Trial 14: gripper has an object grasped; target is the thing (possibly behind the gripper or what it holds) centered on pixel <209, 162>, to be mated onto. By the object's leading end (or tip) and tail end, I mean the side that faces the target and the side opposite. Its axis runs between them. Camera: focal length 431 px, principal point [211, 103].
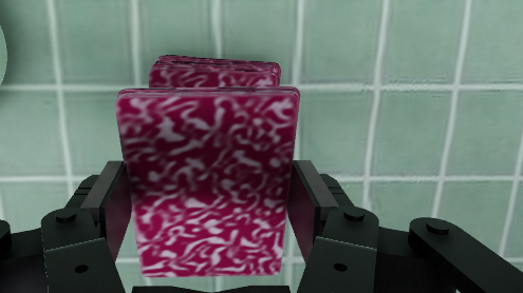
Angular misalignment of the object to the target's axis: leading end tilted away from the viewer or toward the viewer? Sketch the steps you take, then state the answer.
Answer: If it were straight, the object would be seen about 27° from end-on
It's seen about 44° from end-on
Its tail end leans 44 - 27 = 17° away from the viewer, so its leading end points toward the viewer
=> Toward
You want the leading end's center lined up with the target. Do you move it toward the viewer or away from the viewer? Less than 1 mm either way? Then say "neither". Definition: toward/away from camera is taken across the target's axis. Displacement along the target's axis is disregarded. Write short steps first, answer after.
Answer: Leading end at [210, 193], target at [209, 162]
Gap along the axis ≈ 44.9 mm
Pushed straight on, it lands at [209, 147]
Its miss has a component of 14.8 px toward the viewer
Scale that way ≈ 2.0 px/mm
Offset = 14.8 / 2.0 = 7.4 mm
=> Away
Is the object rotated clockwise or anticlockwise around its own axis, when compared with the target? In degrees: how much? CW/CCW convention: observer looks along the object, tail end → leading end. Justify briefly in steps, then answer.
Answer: Across its leading end, its midline runs from [131, 194] to [288, 192]
Matched to the target, that would run from [131, 190] to [288, 195]
So it's rolled about 3° anticlockwise
=> Anticlockwise, 3 degrees
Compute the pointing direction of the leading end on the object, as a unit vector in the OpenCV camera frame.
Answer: [-0.01, -0.53, 0.85]
